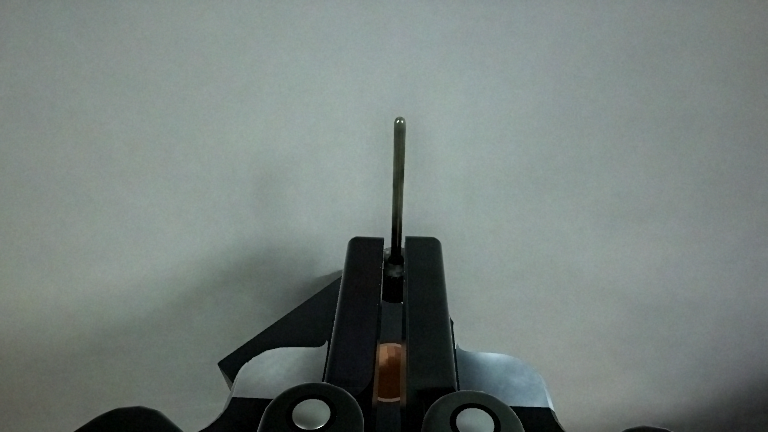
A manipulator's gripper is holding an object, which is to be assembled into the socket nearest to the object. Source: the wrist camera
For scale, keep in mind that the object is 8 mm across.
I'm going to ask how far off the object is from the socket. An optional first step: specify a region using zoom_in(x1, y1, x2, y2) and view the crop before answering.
zoom_in(280, 132, 580, 432)
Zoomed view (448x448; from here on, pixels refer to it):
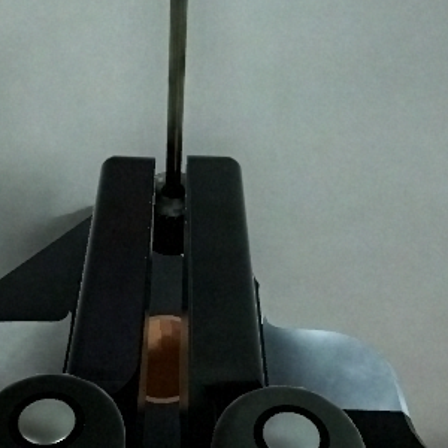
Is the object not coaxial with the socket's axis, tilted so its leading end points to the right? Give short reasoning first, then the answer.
Leading end at [171, 234]
30 mm back along its center line: [177, 49]
If it were straight, that would be at [160, 55]
The difference has a component of 16.9 px to the right
At about 9.52 px/mm, that's 16.9 / 9.52 = 1.8 mm
Its rear end leans asin(1.8 / 30) = 3° that way, so its leading end points to the left
=> no
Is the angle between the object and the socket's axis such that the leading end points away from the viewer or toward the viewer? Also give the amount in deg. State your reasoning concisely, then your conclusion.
If it were straight, the object would be seen about 38° from end-on
It's seen about 40° from end-on
Its rear end leans 40 - 38 = 2° away from the viewer, so its leading end points toward the viewer
=> 2° toward
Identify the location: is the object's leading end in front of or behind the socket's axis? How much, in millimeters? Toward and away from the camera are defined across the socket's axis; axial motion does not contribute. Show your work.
Leading end at [171, 234], socket at [163, 357]
Gap along the axis ≈ 16.7 mm
Pushed straight in, it lands at [175, 306]
Its miss has a component of 49.4 px away from the viewer
Scale that way ≈ 6.25 px/mm
Offset = 49.4 / 6.25 = 7.9 mm
=> 7.9 mm behind
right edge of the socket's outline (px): [207, 354]
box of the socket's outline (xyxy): [119, 319, 207, 398]
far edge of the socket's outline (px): [160, 319]
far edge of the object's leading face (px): [169, 211]
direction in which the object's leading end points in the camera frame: [-0.01, 0.73, 0.68]
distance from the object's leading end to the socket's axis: 8.2 mm
